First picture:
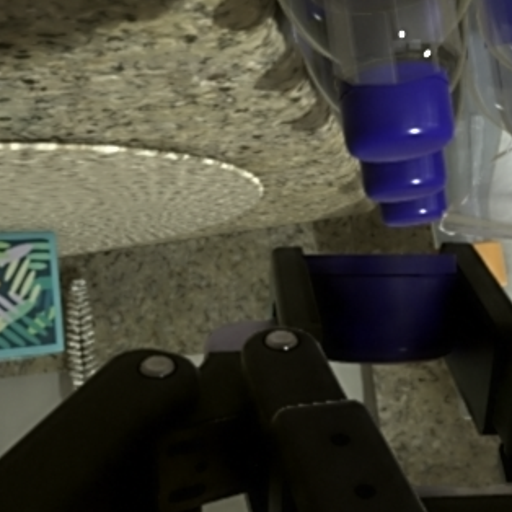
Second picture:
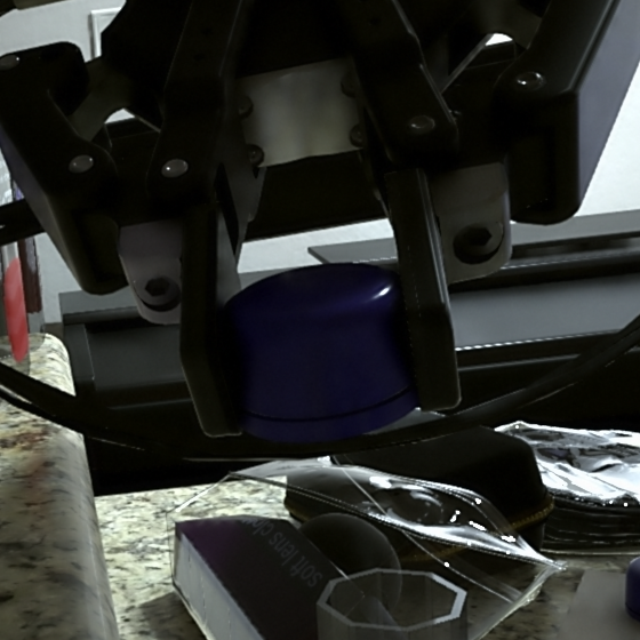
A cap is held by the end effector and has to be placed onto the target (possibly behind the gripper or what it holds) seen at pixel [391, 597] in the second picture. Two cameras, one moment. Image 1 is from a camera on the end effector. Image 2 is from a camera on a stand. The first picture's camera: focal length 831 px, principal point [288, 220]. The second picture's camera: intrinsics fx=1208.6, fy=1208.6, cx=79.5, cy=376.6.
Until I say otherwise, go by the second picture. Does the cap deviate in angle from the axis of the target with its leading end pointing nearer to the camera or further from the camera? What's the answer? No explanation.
further
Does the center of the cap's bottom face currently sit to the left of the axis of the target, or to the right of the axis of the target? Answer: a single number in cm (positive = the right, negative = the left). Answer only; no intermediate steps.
-0.86
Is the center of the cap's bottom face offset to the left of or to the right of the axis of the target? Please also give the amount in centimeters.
left, 0.86 cm
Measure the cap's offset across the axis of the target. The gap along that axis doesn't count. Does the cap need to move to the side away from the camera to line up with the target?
Yes
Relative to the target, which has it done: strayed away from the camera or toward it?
toward
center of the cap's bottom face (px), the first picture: [376, 254]
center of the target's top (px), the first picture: [397, 64]
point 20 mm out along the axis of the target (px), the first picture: [411, 162]
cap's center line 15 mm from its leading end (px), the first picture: [377, 331]
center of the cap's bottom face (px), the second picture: [329, 401]
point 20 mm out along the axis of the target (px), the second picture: [386, 489]
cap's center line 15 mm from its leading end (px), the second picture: [314, 316]
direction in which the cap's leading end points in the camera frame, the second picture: [0.23, 0.92, 0.33]
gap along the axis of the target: 3.69 cm
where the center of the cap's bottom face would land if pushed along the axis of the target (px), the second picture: [340, 607]
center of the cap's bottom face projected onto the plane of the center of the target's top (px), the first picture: [352, 75]
